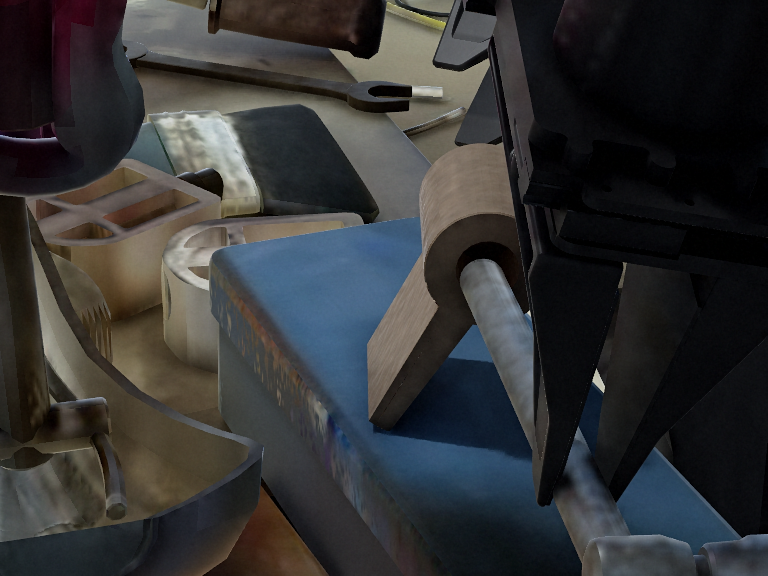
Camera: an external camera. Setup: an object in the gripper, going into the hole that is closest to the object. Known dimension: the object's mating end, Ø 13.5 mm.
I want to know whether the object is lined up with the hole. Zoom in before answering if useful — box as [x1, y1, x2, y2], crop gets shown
[390, 210, 540, 360]
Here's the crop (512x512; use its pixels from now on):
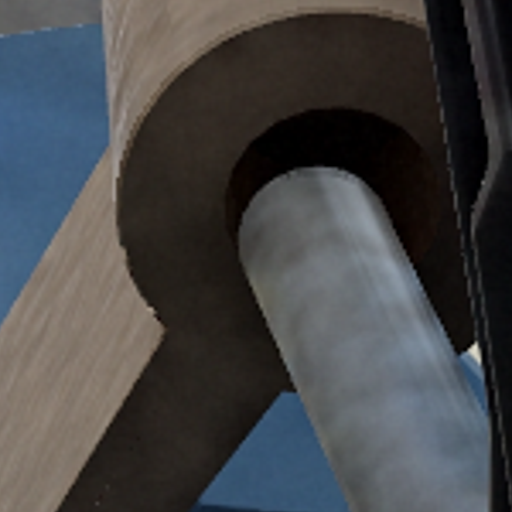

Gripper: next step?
Tilt the object's tail end 7° left and 5° to the far side, pivoting on its leading end. Move the object 2.1 mm right. Then push it straight in.
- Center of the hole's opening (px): (332, 205)
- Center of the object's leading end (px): (311, 234)
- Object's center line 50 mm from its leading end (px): (408, 442)
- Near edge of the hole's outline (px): (322, 107)
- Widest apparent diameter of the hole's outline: 216 px
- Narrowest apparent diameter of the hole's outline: 193 px
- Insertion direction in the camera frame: [-0.02, -0.45, 0.89]
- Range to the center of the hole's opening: 79.9 cm
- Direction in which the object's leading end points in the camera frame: [-0.13, -0.35, 0.93]
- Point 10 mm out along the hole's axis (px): (338, 255)
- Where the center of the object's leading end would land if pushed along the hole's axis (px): (310, 225)
